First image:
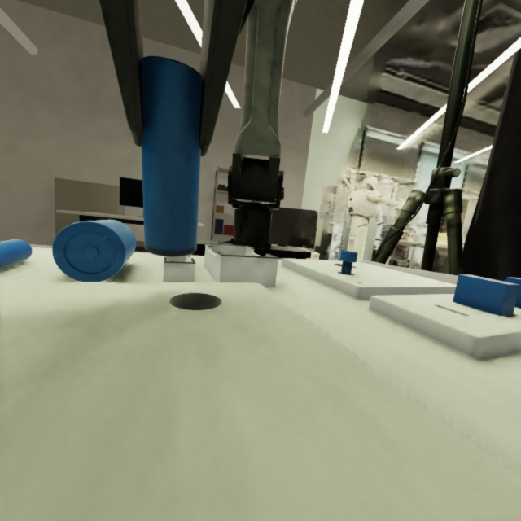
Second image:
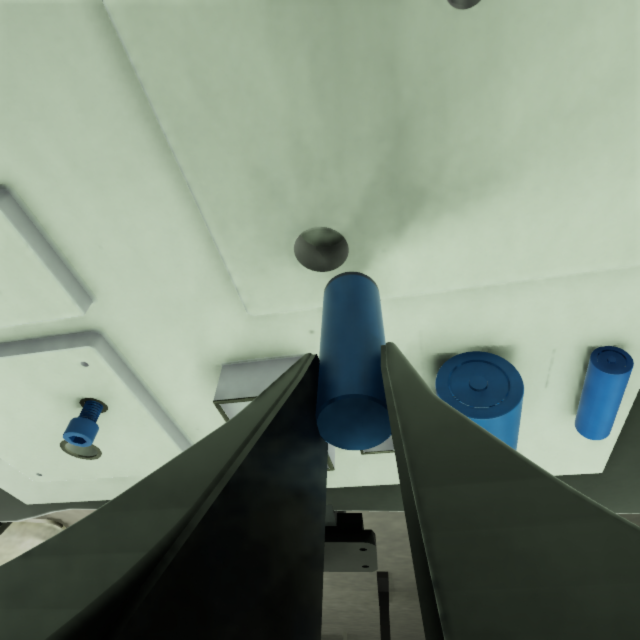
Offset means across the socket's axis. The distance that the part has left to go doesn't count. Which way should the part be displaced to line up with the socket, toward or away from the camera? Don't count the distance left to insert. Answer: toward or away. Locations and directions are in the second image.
toward

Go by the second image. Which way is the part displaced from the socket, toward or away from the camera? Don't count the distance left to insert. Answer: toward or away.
away

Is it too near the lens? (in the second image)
No

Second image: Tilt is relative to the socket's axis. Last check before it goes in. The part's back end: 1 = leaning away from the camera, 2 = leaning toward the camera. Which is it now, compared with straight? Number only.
2

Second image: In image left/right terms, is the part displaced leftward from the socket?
No
